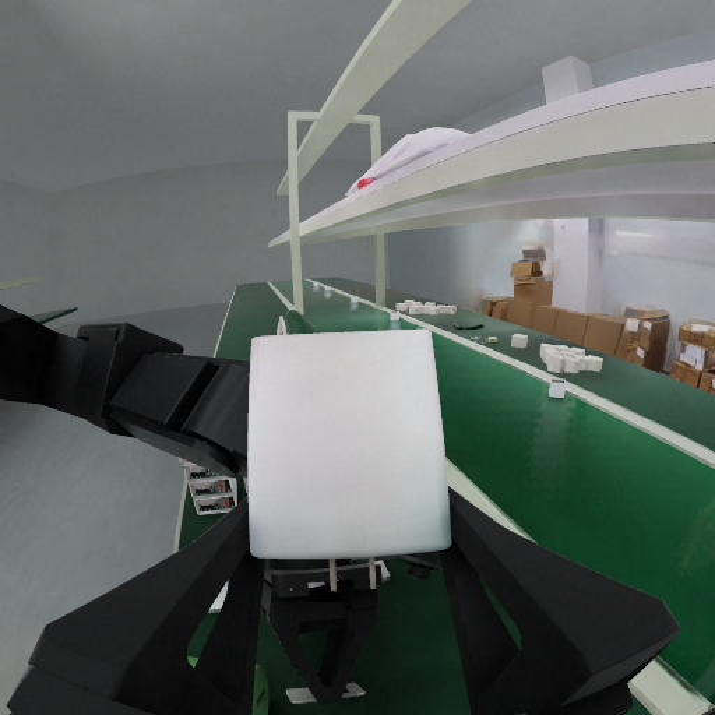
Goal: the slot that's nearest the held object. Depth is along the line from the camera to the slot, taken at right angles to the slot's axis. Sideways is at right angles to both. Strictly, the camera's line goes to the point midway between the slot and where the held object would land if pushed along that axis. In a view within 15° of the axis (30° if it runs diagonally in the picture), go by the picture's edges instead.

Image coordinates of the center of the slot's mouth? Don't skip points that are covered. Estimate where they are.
(260, 697)

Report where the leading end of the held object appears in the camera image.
(288, 696)

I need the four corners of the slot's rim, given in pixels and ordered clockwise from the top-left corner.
(264, 687), (265, 693), (257, 707), (256, 701)

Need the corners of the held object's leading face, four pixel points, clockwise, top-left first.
(285, 689), (291, 701), (291, 704), (285, 691)

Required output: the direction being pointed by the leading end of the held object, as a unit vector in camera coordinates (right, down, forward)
[-0.94, -0.13, -0.33]

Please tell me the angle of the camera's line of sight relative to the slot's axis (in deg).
77°

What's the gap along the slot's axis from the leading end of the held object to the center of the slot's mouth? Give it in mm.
17.9 mm

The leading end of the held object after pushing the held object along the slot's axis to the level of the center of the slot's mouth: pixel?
(262, 695)

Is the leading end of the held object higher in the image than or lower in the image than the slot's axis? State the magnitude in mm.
higher, 1.8 mm

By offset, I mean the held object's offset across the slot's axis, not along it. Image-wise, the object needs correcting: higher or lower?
Lower

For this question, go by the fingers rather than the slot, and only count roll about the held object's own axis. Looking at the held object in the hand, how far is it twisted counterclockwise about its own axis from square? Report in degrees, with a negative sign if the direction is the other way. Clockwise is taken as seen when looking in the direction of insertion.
1

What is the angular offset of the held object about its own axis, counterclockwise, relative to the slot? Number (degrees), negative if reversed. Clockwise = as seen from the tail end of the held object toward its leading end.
0

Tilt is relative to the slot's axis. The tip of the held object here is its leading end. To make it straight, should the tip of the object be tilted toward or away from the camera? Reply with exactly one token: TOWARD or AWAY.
AWAY

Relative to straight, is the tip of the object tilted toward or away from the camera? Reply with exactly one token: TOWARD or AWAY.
TOWARD

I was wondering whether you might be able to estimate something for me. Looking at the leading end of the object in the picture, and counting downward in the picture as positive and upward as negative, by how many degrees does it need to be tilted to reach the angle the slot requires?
-7°

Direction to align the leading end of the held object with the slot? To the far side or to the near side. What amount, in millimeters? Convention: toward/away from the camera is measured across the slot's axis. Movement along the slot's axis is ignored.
Unclear from this view: probably between 7.0 mm to the near side and 10.0 mm to the far side. I'd look again from closer, or from another side.
